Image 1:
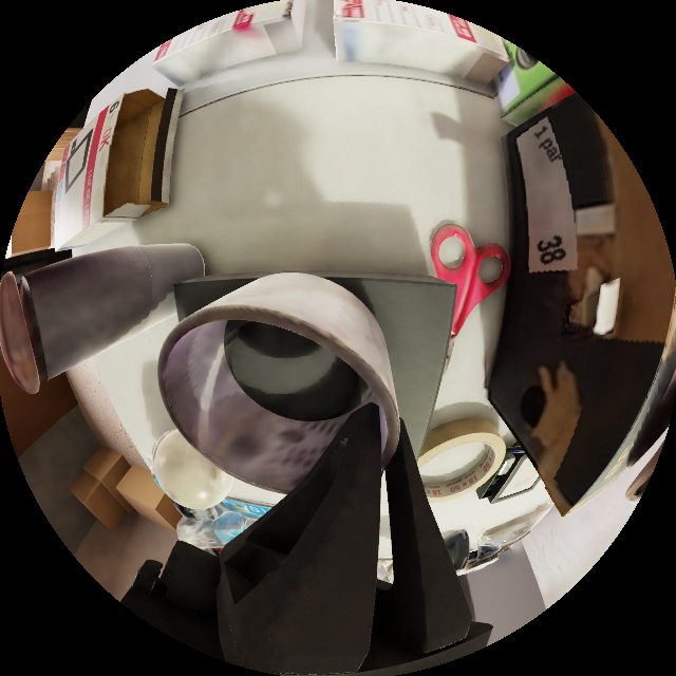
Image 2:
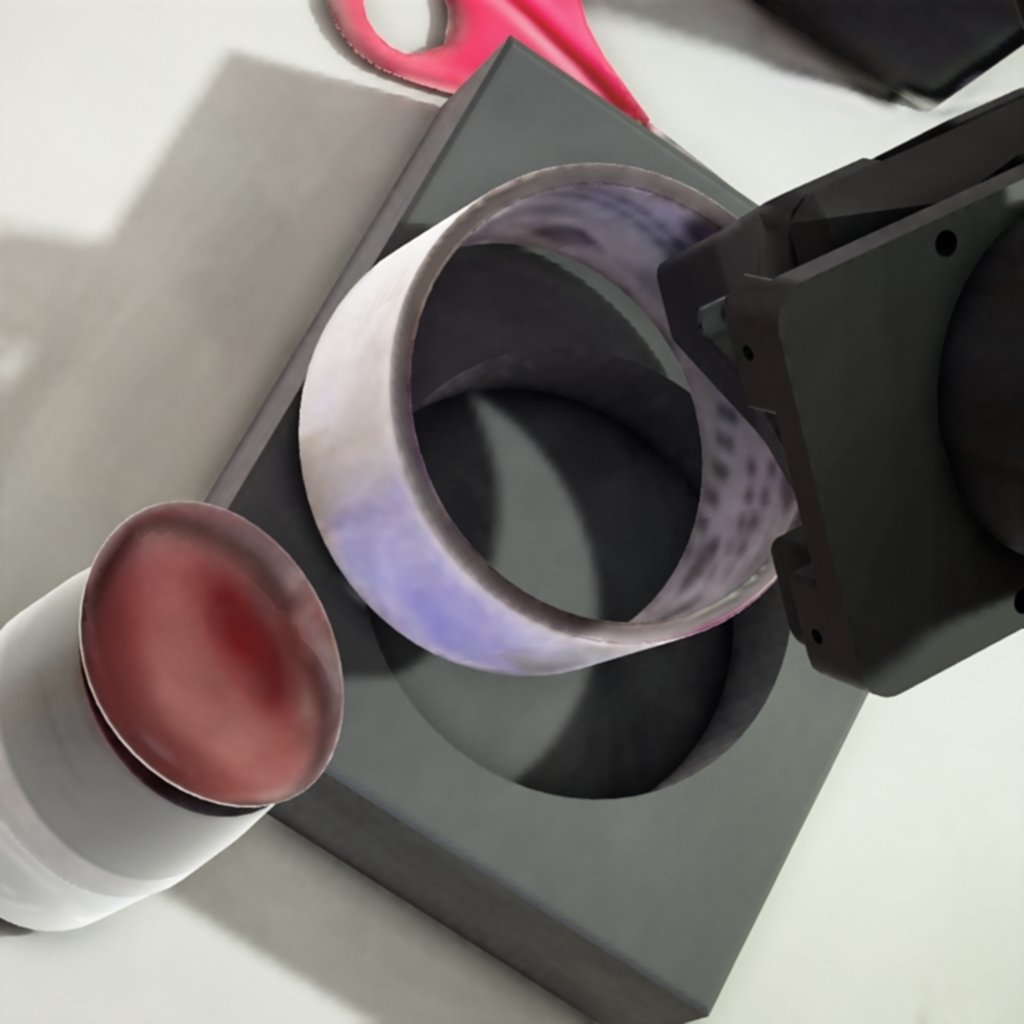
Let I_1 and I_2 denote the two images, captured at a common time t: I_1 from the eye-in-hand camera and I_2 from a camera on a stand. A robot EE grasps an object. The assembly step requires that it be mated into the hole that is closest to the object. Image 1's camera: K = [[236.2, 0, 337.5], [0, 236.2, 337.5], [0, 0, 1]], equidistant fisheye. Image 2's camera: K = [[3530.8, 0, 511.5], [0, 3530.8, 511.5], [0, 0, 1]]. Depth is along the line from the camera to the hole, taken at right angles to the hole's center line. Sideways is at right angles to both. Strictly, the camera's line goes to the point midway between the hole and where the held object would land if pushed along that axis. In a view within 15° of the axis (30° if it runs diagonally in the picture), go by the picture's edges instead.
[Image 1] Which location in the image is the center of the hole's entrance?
[281, 395]
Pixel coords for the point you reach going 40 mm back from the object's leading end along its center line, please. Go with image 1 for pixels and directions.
[266, 427]
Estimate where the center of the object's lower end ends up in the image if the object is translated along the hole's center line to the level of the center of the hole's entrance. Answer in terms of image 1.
[298, 358]
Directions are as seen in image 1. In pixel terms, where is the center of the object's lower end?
[296, 362]
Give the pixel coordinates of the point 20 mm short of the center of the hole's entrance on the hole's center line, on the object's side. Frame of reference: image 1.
[270, 420]
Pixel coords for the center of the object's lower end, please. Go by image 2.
[513, 448]
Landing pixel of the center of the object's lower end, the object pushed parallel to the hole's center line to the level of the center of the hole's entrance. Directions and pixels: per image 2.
[504, 455]
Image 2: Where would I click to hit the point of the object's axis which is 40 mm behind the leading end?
[612, 404]
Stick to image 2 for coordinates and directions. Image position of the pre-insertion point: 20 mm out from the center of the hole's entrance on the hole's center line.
[625, 543]
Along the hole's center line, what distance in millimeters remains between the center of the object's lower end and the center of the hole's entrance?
4.5 mm
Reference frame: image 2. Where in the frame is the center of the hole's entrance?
[581, 570]
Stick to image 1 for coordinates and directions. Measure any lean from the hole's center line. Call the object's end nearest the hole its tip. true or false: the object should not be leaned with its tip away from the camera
false
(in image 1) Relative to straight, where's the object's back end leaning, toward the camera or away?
It's leaning away from the camera.
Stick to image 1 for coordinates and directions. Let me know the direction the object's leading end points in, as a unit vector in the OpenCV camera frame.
[0.09, -0.42, 0.90]
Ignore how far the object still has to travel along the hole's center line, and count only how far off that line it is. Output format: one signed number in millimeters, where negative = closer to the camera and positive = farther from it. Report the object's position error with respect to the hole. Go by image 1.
-24.2
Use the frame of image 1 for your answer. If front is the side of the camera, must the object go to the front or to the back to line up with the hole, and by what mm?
To the back, 24.2 mm.
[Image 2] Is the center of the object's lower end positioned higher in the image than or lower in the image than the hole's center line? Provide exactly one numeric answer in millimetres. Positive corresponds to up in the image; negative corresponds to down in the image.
+19.5
